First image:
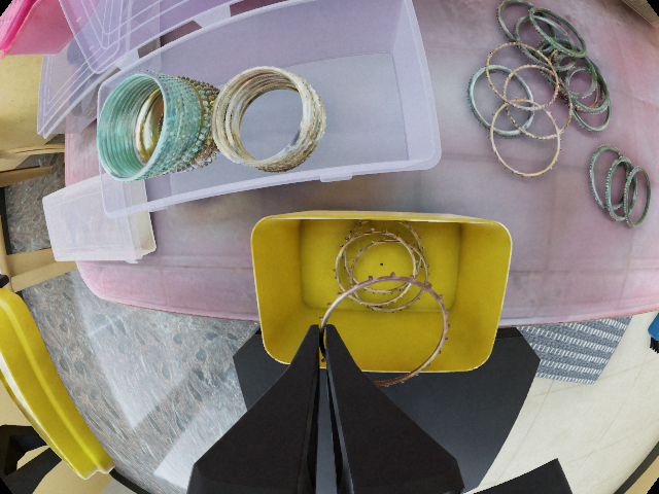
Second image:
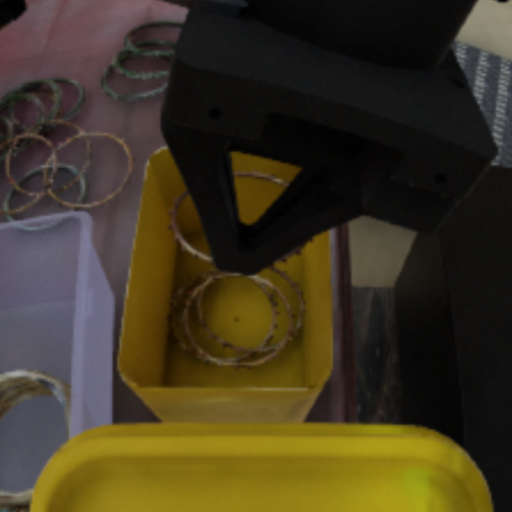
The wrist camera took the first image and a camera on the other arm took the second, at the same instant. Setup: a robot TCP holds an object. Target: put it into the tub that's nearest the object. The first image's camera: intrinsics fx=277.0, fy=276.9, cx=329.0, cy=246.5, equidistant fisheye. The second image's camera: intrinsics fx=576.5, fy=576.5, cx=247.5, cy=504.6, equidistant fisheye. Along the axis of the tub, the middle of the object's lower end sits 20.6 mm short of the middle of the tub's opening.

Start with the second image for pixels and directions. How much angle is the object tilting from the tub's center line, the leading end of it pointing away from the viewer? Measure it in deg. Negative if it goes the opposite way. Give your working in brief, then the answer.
Leading end at [243, 218]
10 mm back along its center line: [243, 199]
If it were straight, that would be at [242, 202]
The difference has a component of 3.6 px away from the viewer
At about 2.02 px/mm, that's 3.6 / 2.02 = 1.8 mm
Its rear end leans asin(1.8 / 10) = 10° that way, so its leading end points toward the viewer
Final answer: -10
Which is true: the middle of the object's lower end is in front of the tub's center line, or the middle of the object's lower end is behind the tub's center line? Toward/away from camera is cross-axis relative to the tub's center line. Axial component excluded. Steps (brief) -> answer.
The second image: leading end at [243, 218], tub at [230, 251]
The first image: leading end at [385, 335], tub at [380, 303]
Let g be the gap along the axis, d the offset away from the second image's camera, and s the offset to the right in the second image
s ≈ 5.8 mm
In the second image it looks 12.8 mm out along the axis: 0.55 g + 0.83 d - 0.02 s = 12.8
In the first image it looks 2.0 mm across the axis (right is positive): 1.0 d + 0.04 s = 2.0
Solving: g = 20.8 mm, d = 1.8 mm
Final answer: Behind
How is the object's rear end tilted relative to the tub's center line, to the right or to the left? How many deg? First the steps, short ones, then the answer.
Leading end at [243, 218]
10 mm back along its center line: [243, 199]
If it were straight, that would be at [242, 202]
The difference has a component of 1.5 px to the right
At about 2.71 px/mm, that's 1.5 / 2.71 = 0.6 mm
Its rear end leans asin(0.6 / 10) = 3° that way, so its leading end points to the left
Final answer: Right, 3°
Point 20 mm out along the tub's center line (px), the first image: [380, 323]
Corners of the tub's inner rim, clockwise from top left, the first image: [252, 218], [512, 223], [484, 367], [267, 359]
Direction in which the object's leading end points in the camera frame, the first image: [-0.01, -0.27, 0.96]
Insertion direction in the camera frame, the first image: [0.17, -0.23, 0.96]
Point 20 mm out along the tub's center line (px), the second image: [228, 223]
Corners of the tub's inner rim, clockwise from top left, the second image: [151, 147], [323, 149], [329, 392], [118, 387]
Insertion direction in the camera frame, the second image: [0.01, 0.14, 0.99]
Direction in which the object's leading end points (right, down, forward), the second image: [-0.03, 0.32, 0.95]
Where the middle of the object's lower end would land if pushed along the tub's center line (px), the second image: [244, 246]
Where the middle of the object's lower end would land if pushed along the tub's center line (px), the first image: [384, 313]
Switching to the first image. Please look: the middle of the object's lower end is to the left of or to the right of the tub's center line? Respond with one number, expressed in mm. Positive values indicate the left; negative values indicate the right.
-1.9
